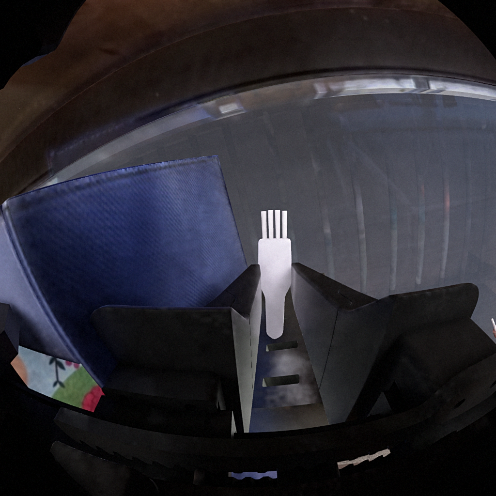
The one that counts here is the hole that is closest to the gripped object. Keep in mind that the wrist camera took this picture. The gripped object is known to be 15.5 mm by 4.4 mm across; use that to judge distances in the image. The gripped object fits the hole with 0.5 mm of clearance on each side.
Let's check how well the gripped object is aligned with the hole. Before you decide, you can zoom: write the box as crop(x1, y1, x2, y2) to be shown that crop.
crop(180, 230, 340, 390)
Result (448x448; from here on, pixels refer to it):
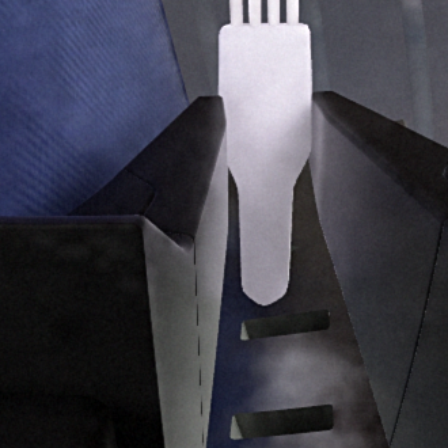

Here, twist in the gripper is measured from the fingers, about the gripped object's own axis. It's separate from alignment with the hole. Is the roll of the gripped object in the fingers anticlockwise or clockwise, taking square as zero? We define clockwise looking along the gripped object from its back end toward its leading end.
clockwise

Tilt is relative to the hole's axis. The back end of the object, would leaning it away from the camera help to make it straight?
No

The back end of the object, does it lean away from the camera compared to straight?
Yes

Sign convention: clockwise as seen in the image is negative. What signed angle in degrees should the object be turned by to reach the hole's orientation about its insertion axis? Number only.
2.2

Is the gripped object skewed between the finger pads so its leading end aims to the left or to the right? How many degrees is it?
0.4° left

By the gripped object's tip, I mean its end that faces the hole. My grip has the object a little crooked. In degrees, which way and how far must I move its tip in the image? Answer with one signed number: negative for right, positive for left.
-13.6°

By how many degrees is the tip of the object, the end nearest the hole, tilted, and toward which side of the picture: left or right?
13.6° to the left

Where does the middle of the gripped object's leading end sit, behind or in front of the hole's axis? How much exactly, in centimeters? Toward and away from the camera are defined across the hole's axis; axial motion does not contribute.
0.06 cm behind
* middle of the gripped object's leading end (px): [265, 300]
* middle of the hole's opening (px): [285, 324]
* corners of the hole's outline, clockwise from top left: [242, 320], [328, 308], [329, 329], [240, 340]
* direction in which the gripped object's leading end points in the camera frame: [0.03, 0.99, 0.14]
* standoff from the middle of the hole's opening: 0.67 cm
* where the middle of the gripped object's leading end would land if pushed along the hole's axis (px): [272, 326]
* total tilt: 17.7°
